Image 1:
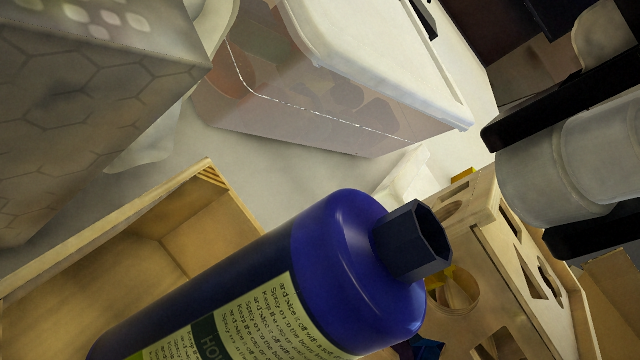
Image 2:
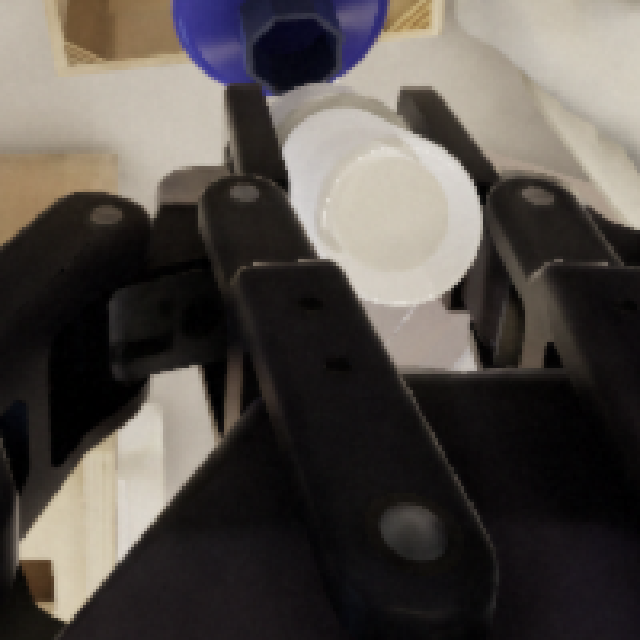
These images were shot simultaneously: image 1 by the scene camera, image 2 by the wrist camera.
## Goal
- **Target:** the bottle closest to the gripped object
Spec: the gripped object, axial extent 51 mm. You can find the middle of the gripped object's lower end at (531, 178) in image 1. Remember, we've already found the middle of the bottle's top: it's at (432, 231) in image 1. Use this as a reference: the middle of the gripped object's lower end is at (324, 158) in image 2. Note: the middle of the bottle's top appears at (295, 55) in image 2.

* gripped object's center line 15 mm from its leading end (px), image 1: (583, 161)
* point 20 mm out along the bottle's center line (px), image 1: (494, 200)
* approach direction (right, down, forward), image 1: [-0.75, 0.48, 0.46]
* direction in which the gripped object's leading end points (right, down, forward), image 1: [-0.46, 0.26, 0.85]
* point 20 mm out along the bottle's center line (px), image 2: (312, 112)
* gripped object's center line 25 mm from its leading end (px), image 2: (354, 184)
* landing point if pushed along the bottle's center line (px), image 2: (296, 63)
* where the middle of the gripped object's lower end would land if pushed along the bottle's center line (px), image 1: (433, 227)
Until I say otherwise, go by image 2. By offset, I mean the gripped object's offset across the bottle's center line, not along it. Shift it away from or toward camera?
Toward
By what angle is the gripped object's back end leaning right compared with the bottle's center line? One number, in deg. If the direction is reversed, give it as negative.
8
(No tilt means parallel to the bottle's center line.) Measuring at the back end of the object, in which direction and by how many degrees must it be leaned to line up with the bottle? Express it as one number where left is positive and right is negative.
+8°
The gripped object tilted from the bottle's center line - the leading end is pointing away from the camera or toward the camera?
away
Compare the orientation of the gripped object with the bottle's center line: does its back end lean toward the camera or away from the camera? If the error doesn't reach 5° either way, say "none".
toward
